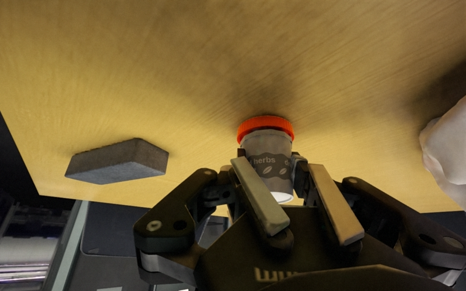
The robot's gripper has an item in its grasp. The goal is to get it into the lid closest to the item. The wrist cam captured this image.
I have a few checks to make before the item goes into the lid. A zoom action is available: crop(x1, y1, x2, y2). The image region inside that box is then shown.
crop(210, 80, 340, 210)
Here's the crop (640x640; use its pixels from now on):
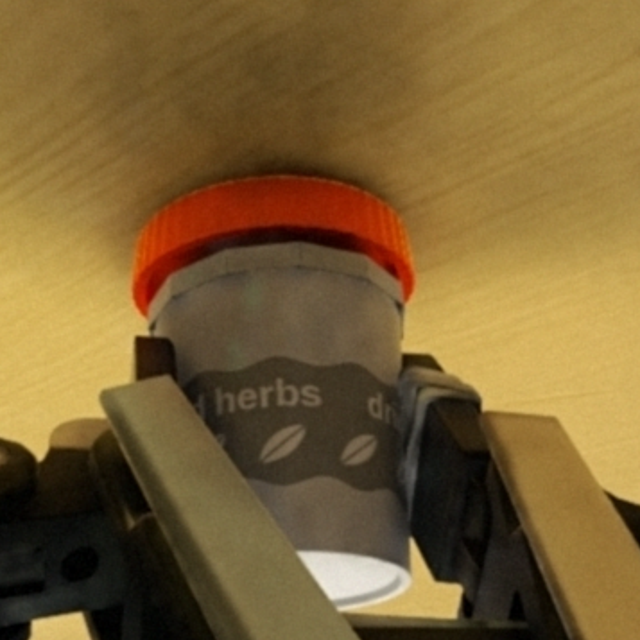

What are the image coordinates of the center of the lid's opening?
[270, 296]

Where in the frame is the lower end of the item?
[274, 312]

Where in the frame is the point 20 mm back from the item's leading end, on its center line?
[280, 413]

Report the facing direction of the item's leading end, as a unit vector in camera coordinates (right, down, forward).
[0.02, -0.87, 0.49]

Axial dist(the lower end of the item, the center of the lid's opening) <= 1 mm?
no

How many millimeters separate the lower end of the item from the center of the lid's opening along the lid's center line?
4.9 mm

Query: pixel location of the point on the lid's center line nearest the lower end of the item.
[271, 320]

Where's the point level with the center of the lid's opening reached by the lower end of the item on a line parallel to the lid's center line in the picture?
[273, 287]

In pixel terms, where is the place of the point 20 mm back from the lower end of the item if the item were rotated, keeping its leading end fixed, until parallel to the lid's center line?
[278, 416]

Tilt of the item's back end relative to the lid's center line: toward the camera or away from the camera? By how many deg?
4 degrees toward

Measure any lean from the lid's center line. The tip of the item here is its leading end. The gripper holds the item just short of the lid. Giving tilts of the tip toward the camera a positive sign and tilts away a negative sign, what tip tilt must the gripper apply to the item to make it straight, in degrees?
+4°

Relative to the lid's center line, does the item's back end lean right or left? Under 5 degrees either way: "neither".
neither

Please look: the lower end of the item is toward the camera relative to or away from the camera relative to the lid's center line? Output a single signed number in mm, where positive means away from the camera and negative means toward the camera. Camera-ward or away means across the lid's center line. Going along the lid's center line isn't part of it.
-3.3

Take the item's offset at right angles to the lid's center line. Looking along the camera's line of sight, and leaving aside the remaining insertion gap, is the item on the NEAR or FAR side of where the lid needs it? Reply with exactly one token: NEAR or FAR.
NEAR

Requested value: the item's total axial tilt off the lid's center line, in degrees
4
